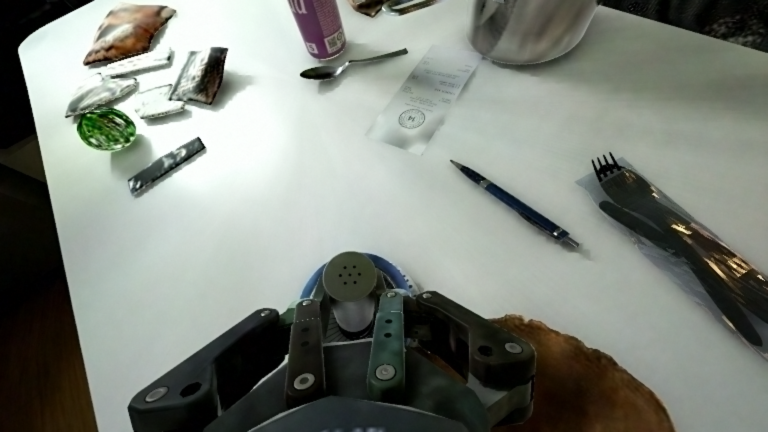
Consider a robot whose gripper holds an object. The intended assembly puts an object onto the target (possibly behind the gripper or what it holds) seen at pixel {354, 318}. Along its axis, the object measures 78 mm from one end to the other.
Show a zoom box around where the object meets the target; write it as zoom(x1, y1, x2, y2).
zoom(280, 240, 400, 360)
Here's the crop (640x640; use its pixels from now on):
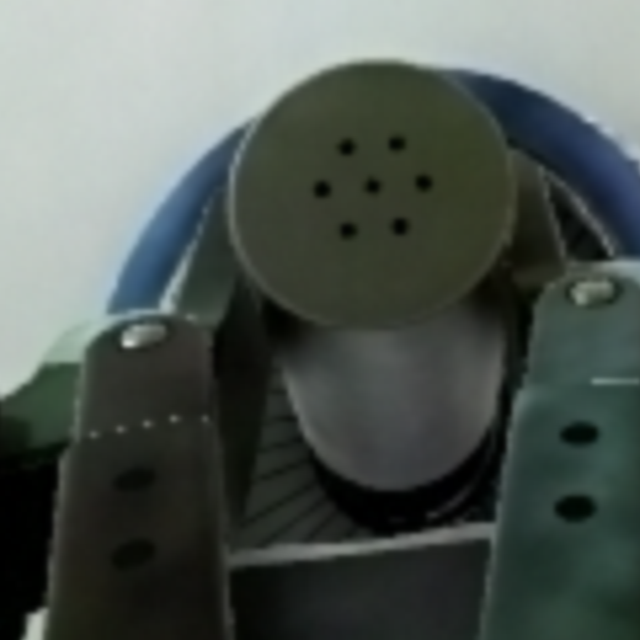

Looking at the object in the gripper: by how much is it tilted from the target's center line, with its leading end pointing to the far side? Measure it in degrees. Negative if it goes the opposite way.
8

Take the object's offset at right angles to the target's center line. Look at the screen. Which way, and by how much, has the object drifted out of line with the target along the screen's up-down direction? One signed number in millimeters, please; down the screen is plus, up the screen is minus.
-4.7 mm

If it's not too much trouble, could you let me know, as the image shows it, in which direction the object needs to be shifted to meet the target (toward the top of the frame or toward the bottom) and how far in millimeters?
Toward the bottom of the frame, 4.7 mm

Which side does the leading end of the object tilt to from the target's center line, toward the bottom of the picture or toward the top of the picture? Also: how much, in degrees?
Down, 12°

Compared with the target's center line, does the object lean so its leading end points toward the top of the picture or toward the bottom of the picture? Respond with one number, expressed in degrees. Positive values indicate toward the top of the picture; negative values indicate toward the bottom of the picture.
-12
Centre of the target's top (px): [398, 417]
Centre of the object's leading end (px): [397, 380]
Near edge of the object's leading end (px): [488, 426]
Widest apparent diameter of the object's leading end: 212 px
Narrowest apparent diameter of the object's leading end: 201 px
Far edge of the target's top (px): [317, 377]
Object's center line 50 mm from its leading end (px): [383, 272]
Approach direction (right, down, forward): [0.15, 0.45, 0.88]

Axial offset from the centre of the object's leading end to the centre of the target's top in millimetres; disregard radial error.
Can't tell exactly at this size: probably 0 to 17 mm. A closer look would help.
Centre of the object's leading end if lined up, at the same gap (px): [390, 413]
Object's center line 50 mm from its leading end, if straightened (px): [296, 327]
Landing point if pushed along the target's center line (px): [405, 384]
